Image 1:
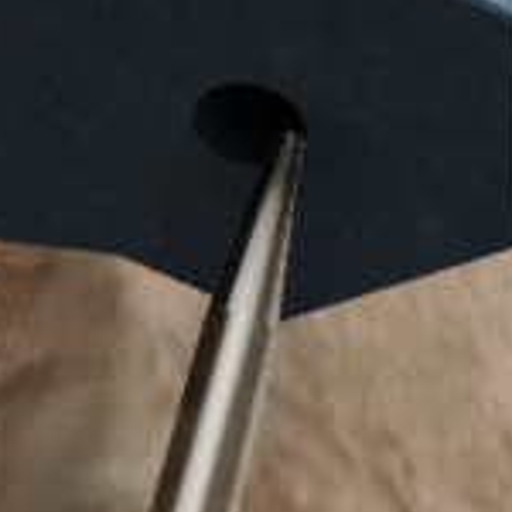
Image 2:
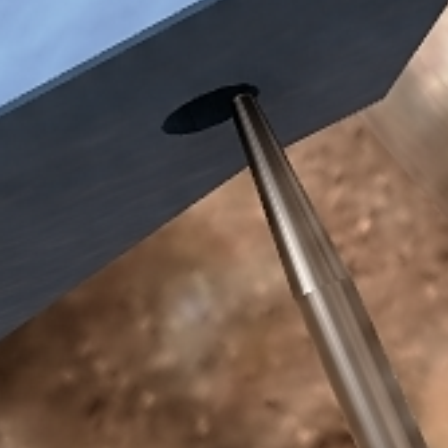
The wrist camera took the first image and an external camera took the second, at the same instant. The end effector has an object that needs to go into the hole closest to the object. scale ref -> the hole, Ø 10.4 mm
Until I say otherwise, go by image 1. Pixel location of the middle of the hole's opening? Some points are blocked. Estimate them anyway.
(249, 126)

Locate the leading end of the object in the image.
(288, 138)

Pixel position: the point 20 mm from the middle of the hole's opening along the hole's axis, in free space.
(197, 309)

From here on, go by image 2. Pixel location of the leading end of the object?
(239, 96)

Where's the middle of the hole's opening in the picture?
(210, 110)

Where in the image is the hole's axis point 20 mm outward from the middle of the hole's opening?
(288, 293)

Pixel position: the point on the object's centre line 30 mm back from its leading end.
(363, 380)

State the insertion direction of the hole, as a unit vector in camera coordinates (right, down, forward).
[-0.37, -0.90, 0.21]

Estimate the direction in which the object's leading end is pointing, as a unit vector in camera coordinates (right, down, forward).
[-0.38, -0.90, 0.20]

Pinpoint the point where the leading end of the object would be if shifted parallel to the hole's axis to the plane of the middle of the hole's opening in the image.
(237, 91)

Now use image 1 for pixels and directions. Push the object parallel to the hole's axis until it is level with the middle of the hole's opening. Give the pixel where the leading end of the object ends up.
(289, 133)

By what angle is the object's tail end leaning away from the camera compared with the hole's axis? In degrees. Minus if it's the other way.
1.0

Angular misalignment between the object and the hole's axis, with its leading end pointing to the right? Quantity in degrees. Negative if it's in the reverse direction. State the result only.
0.0

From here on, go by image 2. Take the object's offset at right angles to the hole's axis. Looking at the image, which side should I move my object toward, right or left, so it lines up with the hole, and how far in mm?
Left, 3 mm
